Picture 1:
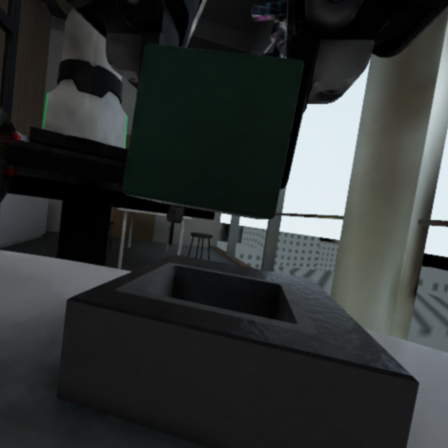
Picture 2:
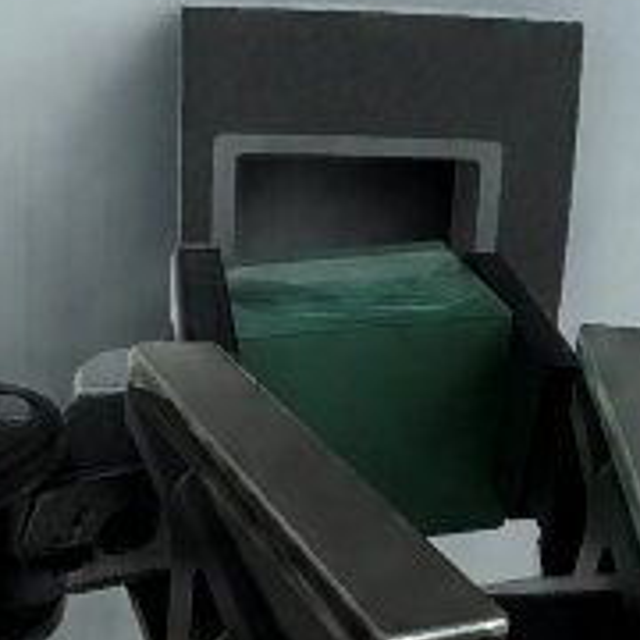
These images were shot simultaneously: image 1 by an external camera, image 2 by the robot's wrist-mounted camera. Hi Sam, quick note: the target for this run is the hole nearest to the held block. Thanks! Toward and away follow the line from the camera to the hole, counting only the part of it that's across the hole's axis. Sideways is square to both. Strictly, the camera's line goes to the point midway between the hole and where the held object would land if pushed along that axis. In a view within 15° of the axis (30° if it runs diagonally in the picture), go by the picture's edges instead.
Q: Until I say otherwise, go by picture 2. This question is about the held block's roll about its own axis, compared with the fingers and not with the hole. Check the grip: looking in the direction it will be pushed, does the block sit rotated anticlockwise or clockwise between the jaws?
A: It sits rotated anticlockwise between the jaws.
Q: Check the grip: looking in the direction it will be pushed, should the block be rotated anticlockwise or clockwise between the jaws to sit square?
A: It should be rotated clockwise between the jaws.
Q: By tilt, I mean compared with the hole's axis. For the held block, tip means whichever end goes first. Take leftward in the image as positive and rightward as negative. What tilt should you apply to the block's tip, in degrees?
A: -2°
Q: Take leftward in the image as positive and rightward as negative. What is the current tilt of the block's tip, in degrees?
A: 2°
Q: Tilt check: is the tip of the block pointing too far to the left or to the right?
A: left
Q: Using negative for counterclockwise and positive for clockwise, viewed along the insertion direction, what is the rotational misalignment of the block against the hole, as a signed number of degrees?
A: -5°
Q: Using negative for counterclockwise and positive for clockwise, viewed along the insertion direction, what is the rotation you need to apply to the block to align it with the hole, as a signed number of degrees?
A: +5°
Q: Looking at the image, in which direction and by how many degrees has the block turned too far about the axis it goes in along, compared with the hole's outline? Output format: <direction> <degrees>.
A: counterclockwise 5
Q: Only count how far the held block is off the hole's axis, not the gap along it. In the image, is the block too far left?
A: Yes
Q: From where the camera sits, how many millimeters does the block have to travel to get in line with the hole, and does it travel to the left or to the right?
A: 10.1 mm, to the right
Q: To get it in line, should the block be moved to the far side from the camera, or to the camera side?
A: To the camera side, 2.7 mm.
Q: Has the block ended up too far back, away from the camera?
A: Yes
